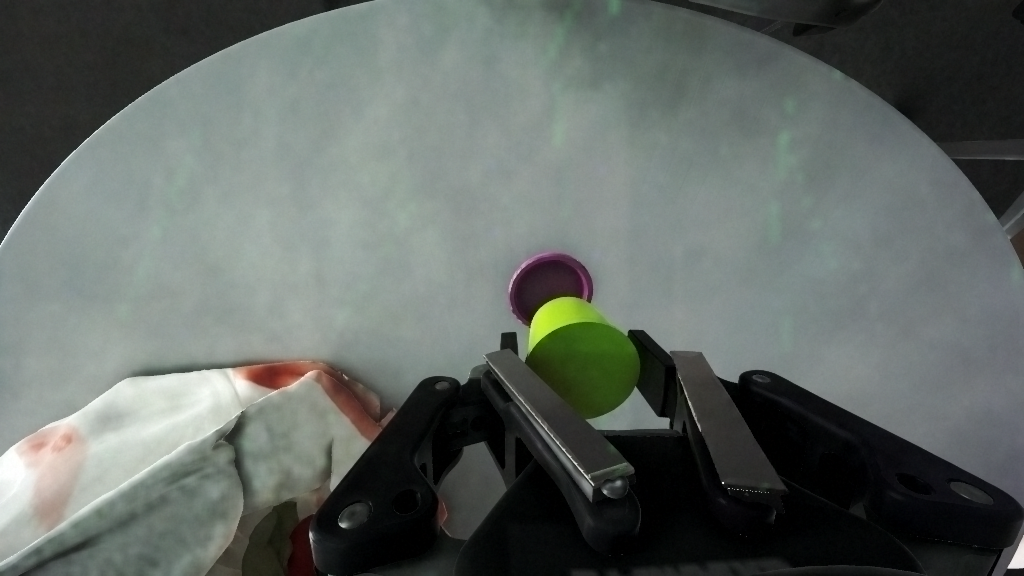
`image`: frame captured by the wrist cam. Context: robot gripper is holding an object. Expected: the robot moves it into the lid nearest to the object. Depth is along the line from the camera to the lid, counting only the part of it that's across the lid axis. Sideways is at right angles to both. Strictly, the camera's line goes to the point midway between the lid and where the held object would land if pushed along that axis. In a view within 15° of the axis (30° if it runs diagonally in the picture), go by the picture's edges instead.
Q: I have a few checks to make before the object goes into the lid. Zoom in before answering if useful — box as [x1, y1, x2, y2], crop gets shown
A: [470, 220, 640, 390]
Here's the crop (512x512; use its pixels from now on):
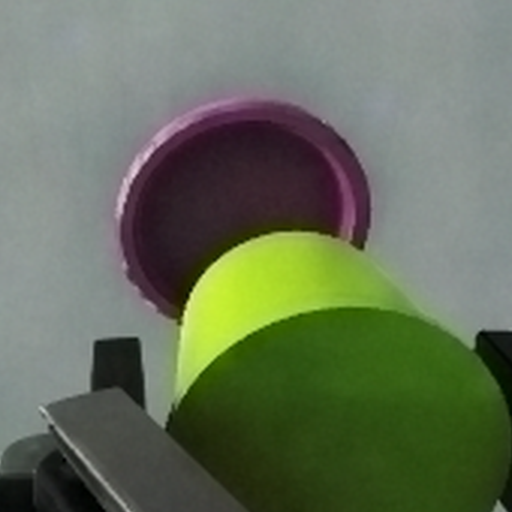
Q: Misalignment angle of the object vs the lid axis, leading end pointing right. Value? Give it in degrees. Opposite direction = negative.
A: -1
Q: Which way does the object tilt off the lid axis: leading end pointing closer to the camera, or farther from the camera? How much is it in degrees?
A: farther, 1 degree
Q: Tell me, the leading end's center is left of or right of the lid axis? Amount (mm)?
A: right, 0.9 mm
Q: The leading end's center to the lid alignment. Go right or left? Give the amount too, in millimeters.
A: left, 0.9 mm
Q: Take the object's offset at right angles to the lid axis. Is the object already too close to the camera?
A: No
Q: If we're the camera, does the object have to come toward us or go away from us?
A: toward us
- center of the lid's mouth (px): (243, 223)
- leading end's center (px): (288, 324)
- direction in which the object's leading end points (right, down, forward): [-0.04, -0.28, 0.96]
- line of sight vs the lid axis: 20 degrees
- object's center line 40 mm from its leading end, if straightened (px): (334, 439)
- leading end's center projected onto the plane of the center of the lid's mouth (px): (266, 271)
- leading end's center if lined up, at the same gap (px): (261, 270)
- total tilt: 2 degrees
